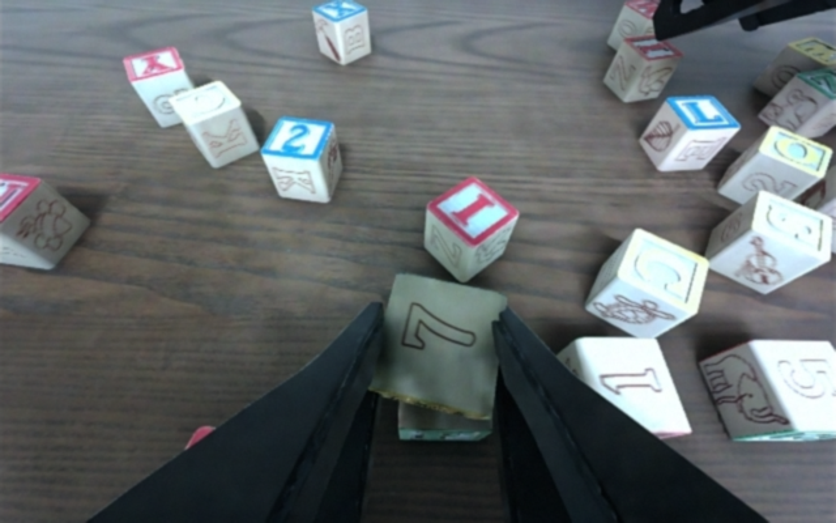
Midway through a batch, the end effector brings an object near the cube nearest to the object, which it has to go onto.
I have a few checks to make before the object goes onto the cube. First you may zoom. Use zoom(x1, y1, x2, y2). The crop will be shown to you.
zoom(340, 270, 540, 470)
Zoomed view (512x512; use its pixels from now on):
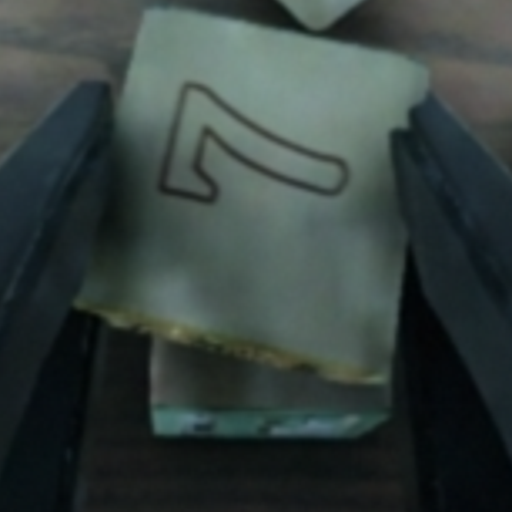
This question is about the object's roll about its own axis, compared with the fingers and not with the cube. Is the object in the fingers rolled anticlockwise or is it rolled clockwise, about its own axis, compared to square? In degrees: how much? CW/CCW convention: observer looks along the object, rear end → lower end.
Clockwise, 11°
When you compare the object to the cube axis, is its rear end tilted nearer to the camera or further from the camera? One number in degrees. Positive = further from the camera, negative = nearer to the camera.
-8
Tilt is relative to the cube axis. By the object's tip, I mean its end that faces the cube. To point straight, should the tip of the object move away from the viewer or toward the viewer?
toward
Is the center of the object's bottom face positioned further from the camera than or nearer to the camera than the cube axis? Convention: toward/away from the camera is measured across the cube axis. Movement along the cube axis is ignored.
Further
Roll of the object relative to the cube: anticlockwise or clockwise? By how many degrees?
Clockwise, 12°
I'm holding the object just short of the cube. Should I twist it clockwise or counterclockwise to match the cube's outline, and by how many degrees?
Counterclockwise, 12 degrees.
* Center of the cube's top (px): (271, 280)
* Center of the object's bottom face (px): (246, 225)
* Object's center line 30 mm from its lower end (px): (258, 174)
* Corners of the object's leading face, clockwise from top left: (162, 87), (380, 134), (343, 383), (102, 322)
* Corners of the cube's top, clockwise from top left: (162, 164), (372, 168), (396, 413), (153, 410)
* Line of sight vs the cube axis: 15°
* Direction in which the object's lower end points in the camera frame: [0.01, 0.41, 0.91]
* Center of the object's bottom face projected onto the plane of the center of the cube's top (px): (244, 234)
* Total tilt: 8°
